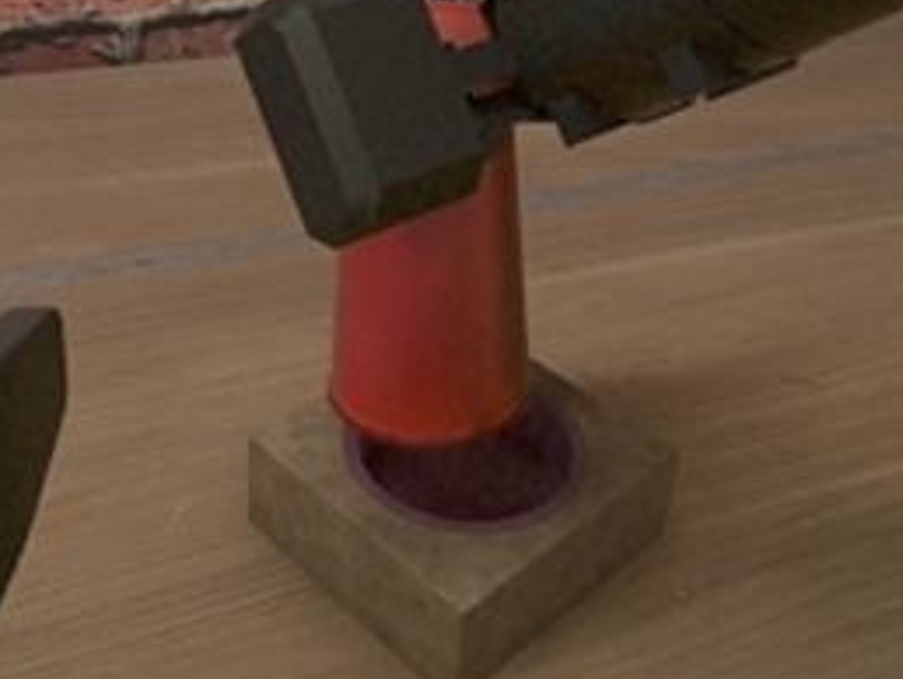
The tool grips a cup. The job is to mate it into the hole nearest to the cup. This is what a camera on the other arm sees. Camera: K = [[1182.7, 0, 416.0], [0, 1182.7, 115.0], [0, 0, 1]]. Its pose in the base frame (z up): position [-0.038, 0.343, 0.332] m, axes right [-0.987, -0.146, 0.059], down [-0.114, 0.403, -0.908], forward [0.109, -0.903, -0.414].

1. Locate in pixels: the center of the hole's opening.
(465, 443)

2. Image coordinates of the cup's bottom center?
(429, 385)

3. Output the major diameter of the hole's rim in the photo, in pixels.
217 px

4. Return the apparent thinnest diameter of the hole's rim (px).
143 px

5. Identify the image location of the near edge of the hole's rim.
(460, 521)

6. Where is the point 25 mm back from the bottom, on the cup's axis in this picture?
(429, 326)

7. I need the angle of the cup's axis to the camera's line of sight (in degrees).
55°

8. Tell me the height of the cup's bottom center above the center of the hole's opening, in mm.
24.0 mm

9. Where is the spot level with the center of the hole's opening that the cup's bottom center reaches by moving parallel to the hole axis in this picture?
(425, 438)

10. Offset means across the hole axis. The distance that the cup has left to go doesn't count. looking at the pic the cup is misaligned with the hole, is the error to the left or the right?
to the left

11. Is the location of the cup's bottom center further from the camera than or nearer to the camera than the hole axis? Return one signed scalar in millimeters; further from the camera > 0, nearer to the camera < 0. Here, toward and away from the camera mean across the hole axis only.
0.6

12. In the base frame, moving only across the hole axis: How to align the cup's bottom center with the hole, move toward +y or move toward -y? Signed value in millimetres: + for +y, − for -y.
-0.4

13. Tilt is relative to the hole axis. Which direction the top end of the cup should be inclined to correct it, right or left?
It should be inclined to the right.

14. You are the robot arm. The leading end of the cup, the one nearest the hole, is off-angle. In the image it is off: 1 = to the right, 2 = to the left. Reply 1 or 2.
1

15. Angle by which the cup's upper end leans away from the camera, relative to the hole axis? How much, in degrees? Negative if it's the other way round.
2

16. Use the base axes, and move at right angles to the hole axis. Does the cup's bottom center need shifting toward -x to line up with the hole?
Yes

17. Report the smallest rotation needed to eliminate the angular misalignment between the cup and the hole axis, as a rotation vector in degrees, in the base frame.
[-2, -4, 0]

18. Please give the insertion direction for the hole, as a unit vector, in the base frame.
[0.00, 0.00, -1.00]

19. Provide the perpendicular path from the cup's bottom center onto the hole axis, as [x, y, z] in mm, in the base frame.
[-14.8, -0.4, 0.0]
